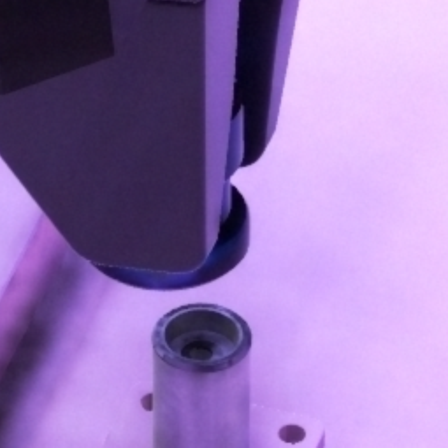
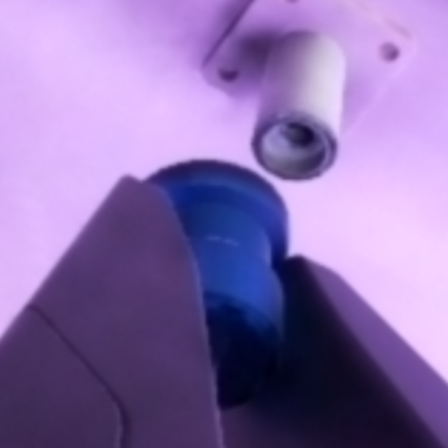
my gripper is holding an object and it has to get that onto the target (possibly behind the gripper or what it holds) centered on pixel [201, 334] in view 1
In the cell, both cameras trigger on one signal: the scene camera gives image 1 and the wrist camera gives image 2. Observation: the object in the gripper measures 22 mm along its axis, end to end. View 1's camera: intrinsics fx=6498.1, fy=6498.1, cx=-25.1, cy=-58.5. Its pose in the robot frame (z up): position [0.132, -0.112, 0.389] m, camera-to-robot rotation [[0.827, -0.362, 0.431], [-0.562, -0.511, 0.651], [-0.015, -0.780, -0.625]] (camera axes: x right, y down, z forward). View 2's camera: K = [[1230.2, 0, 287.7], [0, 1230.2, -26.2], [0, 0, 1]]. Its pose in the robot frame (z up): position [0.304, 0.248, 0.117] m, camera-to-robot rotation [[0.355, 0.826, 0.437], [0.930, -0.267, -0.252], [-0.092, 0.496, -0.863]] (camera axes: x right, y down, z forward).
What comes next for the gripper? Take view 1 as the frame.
Swing the object's back end 5° toward the camera, pivoting on its leading end. Move the object 3.0 mm right and 6.9 mm away from the camera. Then slide it straight on.
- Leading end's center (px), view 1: (165, 243)
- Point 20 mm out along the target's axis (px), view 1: (203, 152)
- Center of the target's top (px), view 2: (294, 149)
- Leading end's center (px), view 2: (207, 220)
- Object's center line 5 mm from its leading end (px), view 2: (204, 262)
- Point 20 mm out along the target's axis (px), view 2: (272, 299)
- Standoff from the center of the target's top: 16.1 mm
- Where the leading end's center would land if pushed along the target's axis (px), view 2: (232, 106)
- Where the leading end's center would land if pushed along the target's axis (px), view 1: (165, 389)
